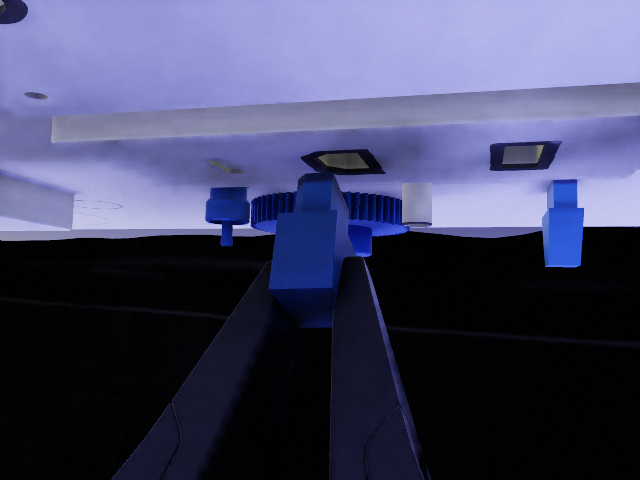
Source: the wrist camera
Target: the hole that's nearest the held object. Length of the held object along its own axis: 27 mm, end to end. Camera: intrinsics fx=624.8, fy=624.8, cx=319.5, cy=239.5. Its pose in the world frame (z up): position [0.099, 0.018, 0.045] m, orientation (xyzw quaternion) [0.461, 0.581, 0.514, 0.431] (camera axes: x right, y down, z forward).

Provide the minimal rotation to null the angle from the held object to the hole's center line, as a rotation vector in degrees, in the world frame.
[-7, 21, 0]

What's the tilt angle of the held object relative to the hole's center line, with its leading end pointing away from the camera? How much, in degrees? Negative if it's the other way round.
22

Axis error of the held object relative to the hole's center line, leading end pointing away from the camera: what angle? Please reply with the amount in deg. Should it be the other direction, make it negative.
22

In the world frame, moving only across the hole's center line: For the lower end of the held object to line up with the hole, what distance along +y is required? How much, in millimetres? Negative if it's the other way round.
4

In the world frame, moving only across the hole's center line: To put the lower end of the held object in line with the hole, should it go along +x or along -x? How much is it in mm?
-x, 1 mm

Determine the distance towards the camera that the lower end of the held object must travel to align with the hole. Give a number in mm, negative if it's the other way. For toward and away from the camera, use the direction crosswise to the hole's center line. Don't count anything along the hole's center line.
0

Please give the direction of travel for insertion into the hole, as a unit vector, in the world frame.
[0.00, 0.00, -1.00]

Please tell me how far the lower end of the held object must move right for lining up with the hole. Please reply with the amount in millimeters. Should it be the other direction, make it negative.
4
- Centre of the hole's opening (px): (342, 163)
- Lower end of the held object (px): (323, 193)
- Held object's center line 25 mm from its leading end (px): (314, 301)
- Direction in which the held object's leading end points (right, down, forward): [0.07, -0.89, 0.46]
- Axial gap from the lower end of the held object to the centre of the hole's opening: 7 mm
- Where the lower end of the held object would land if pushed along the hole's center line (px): (324, 163)
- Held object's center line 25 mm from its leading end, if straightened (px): (320, 310)
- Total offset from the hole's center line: 4 mm
